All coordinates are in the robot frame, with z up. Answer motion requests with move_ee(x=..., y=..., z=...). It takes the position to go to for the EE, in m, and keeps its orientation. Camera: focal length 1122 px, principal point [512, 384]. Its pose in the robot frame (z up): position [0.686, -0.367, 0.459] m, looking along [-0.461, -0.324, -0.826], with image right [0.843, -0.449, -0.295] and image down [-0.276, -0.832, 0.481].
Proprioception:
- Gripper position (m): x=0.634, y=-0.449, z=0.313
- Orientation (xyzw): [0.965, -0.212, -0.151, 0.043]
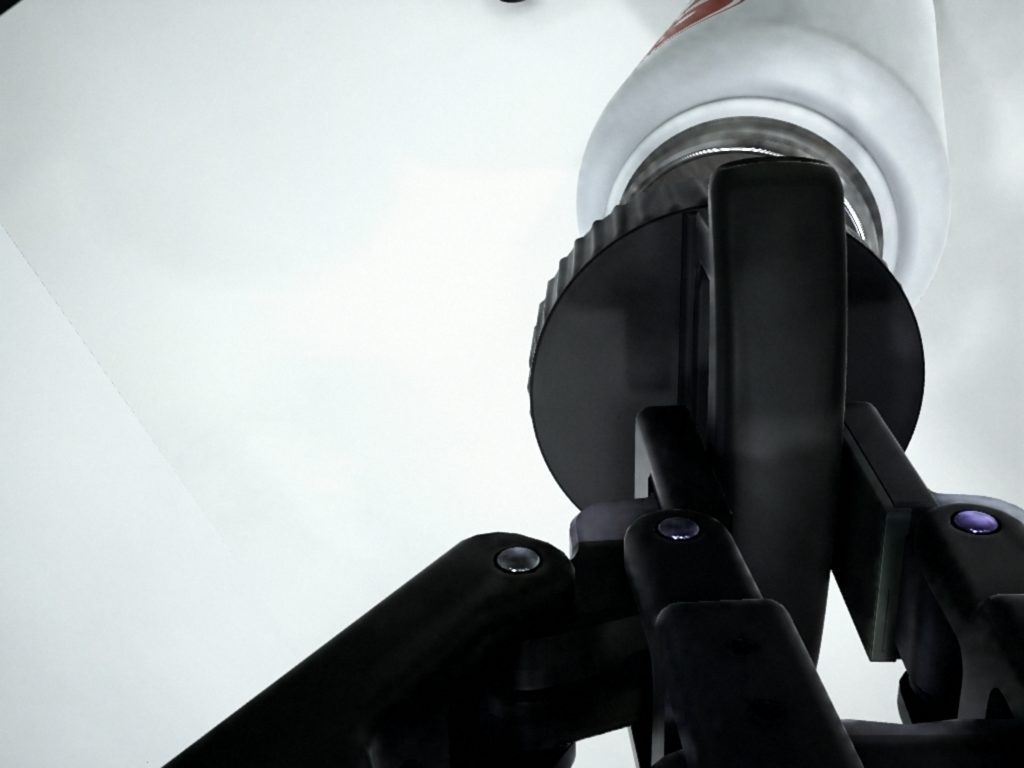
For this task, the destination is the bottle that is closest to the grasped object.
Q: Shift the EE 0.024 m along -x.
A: move_ee(x=0.610, y=-0.449, z=0.313)
